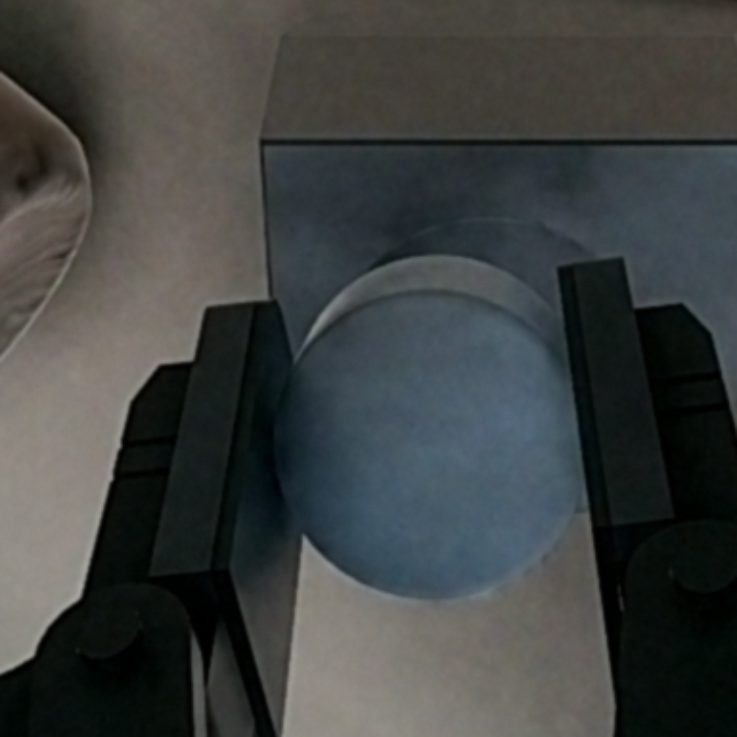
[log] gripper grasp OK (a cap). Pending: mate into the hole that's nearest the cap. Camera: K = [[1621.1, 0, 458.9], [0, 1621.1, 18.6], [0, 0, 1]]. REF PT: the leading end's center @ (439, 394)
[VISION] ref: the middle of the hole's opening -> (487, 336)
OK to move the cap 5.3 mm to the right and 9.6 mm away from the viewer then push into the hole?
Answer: No. Tilt the cap's tail end 2 degrees to the right and 23 degrees away from the viewer, pivoting on its leading end. Then make that move, and guide it straight in.
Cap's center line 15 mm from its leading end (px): (431, 441)
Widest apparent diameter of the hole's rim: 284 px
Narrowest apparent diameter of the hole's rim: 228 px
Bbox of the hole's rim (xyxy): [344, 217, 628, 446]
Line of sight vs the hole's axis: 38 degrees
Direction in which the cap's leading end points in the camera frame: [0.04, -0.06, 1.00]
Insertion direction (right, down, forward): [0.00, -0.45, 0.89]
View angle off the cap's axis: 17 degrees
